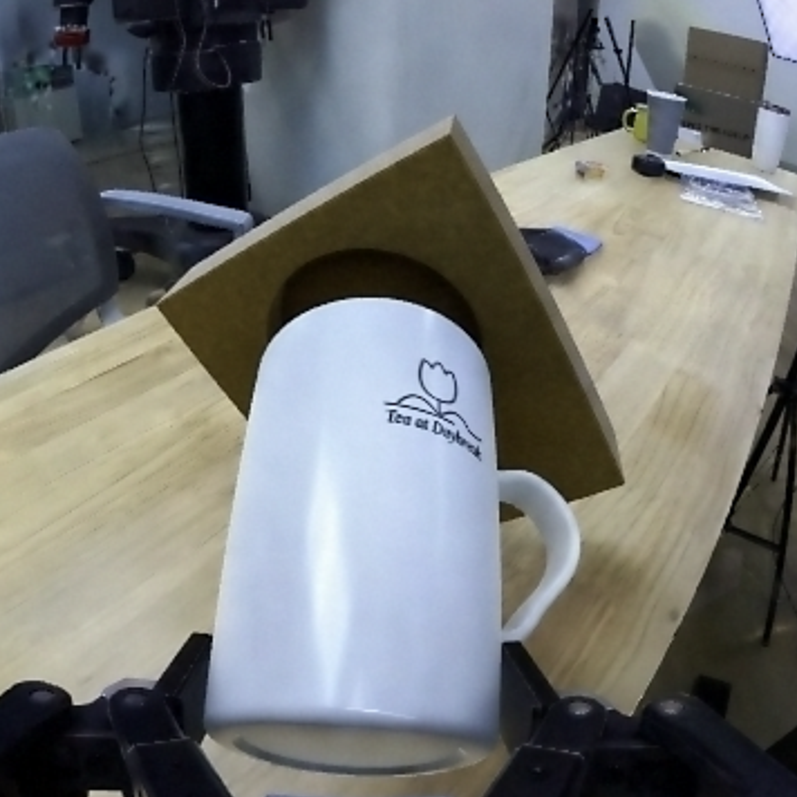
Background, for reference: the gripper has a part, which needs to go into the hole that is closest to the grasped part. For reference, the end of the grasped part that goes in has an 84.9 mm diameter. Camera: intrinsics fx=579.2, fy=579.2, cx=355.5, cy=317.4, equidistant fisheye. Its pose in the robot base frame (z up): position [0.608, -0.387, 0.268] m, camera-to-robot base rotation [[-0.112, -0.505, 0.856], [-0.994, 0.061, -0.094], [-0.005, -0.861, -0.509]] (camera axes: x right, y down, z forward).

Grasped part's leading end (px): [373, 392]
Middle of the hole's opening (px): [371, 349]
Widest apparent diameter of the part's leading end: 231 px
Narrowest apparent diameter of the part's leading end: 169 px
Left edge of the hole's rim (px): [267, 316]
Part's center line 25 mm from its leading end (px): [370, 442]
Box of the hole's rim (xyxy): [267, 248, 482, 432]
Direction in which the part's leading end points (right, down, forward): [0.06, -0.58, 0.81]
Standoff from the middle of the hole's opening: 24.8 mm
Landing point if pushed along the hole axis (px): [384, 354]
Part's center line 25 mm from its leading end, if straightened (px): [360, 437]
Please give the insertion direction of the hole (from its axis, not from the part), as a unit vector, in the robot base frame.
[0.95, -0.31, 0.00]
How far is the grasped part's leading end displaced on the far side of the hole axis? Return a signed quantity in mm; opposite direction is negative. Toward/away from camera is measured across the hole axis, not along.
+0.6
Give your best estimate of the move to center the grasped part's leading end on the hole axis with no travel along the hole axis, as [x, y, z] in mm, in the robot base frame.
[1.6, 5.0, 1.8]
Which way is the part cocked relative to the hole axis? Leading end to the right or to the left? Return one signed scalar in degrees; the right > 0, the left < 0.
-9
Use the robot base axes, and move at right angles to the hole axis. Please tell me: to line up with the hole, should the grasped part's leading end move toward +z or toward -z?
+z
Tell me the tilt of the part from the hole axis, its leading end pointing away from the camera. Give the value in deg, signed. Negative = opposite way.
-3
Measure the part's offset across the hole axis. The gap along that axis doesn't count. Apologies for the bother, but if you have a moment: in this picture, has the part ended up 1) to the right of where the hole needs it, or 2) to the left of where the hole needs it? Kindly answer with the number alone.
1
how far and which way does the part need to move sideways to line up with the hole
5.6 mm left
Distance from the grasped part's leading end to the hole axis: 5.6 mm
